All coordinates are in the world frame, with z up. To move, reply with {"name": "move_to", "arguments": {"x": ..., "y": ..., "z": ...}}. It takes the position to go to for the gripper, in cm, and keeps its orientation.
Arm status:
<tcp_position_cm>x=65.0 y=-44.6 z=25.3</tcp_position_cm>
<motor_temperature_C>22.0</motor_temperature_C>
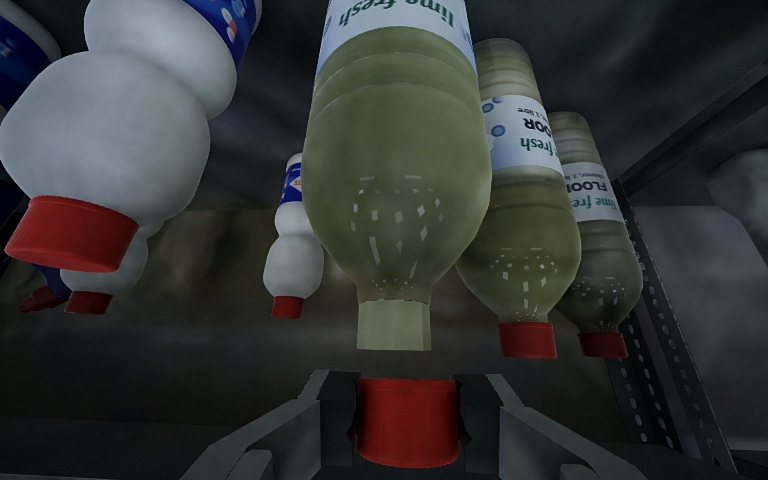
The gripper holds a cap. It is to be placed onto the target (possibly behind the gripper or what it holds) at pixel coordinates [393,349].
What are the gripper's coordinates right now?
x=65.0 y=-44.6 z=25.3

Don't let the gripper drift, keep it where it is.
{"name": "move_to", "arguments": {"x": 65.0, "y": -44.6, "z": 25.3}}
